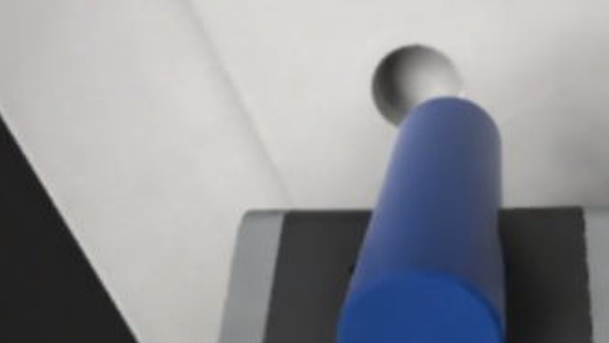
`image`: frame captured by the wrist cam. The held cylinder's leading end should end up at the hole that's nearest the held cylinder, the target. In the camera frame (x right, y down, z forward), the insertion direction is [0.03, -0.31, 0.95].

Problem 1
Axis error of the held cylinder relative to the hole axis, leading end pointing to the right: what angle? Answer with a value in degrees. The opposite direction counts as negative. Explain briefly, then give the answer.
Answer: Leading end at (449, 145)
30 mm back along its center line: (434, 244)
If it were straight, that would be at (435, 244)
The difference has a component of 0.6 px to the left
At about 8.8 px/mm, that's 0.6 / 8.8 = 0.1 mm
Its tail end leans asin(0.1 / 30) = 0° that way
Answer: 0

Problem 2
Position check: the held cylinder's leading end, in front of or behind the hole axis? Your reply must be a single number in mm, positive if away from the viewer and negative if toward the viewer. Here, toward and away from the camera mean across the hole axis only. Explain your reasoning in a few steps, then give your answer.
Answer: Leading end at (449, 145), hole at (417, 89)
Gap along the axis ≈ 30.2 mm
Pushed straight in, it lands at (457, 83)
Its miss has a component of 14.2 px toward the viewer
Scale that way ≈ 5.2 px/mm
Offset = 14.2 / 5.2 = 2.7 mm
Answer: -2.7

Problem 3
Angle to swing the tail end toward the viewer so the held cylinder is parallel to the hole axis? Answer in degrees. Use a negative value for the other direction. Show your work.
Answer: If it were straight, the held cylinder would be seen about 22° from end-on
It's seen about 22° from end-on
Its tail end leans 22 - 22 = 0°
Answer: 0
